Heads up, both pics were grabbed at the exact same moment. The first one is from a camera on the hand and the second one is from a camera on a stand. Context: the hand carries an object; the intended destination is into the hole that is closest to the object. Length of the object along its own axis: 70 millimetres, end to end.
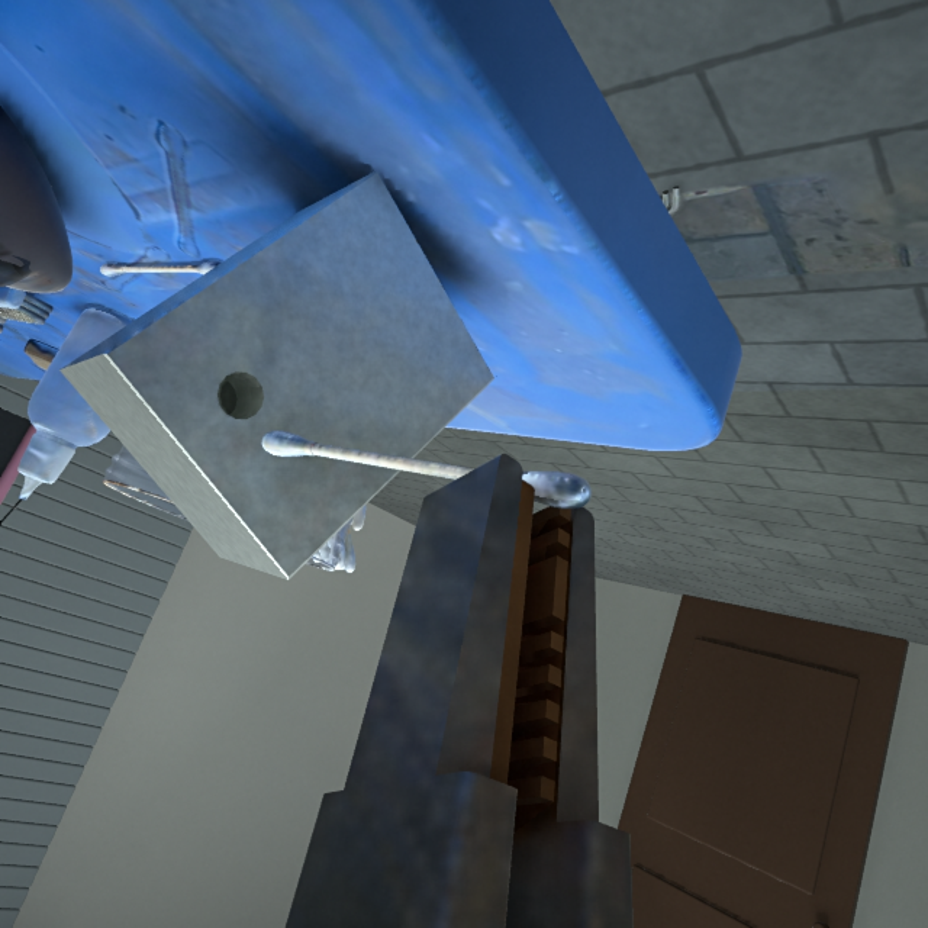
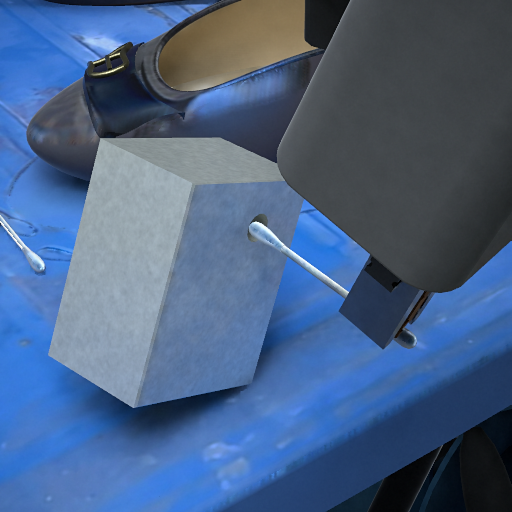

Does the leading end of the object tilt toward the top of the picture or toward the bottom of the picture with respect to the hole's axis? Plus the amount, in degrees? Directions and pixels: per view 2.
7° up

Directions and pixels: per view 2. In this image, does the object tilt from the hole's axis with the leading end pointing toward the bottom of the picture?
No

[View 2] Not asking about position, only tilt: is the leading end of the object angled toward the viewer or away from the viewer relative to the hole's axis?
Away

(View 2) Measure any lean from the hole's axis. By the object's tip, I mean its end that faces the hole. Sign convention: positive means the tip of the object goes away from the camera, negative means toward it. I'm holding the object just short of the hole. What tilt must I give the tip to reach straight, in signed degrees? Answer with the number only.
-8

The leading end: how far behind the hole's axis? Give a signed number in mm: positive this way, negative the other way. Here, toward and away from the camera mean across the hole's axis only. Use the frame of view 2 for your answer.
-9.2

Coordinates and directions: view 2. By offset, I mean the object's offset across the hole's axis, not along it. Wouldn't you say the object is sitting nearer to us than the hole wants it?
Yes
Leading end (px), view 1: (267, 441)
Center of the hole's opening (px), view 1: (241, 395)
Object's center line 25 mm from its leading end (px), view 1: (353, 455)
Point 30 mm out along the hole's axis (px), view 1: (315, 386)
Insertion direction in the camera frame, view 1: [-0.62, -0.02, 0.78]
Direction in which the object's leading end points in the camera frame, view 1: [-0.74, -0.12, 0.66]
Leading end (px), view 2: (251, 225)
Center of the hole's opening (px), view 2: (257, 227)
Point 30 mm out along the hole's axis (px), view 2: (335, 266)
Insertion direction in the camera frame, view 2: [-0.74, -0.38, 0.56]
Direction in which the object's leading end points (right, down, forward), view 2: [-0.60, -0.45, 0.67]
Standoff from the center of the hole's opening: 4.1 mm
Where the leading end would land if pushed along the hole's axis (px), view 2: (241, 220)
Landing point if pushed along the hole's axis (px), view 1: (258, 441)
